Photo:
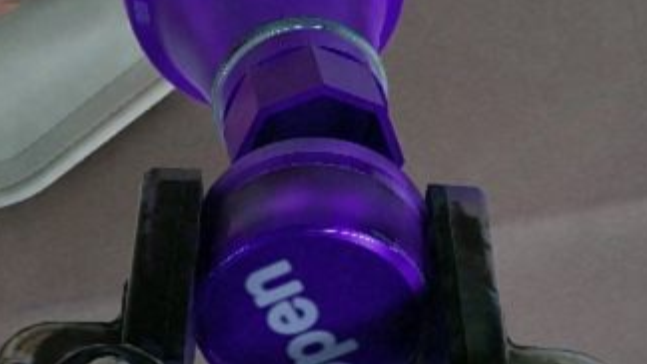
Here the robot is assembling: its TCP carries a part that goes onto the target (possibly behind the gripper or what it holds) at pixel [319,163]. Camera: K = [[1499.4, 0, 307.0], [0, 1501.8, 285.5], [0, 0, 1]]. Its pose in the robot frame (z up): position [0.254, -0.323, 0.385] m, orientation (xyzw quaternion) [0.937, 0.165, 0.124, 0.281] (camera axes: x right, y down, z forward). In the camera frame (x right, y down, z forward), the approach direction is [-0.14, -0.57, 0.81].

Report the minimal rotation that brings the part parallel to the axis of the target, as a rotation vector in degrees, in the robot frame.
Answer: [-3, 8, 0]
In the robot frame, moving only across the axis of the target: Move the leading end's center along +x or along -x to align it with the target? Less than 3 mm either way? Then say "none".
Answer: +x
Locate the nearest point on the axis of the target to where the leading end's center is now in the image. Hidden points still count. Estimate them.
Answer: [347, 260]
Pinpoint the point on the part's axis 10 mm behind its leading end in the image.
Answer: [313, 288]
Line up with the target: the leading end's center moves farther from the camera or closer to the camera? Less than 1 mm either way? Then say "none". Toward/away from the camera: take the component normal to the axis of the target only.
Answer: farther
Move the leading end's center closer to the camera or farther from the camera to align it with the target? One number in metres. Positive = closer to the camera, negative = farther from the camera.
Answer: -0.004
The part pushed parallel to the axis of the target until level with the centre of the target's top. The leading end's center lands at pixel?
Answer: [288, 144]
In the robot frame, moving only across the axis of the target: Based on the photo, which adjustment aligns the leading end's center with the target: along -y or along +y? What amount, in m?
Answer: 0.001 m -y
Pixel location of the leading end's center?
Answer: [313, 241]
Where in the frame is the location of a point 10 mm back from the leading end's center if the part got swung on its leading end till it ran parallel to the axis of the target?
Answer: [326, 287]
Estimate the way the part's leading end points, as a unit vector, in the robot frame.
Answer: [0.14, 0.06, -0.99]
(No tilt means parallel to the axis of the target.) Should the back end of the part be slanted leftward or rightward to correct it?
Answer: It should be slanted rightward.
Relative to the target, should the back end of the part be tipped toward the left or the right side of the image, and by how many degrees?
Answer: Toward the right side, 8 degrees
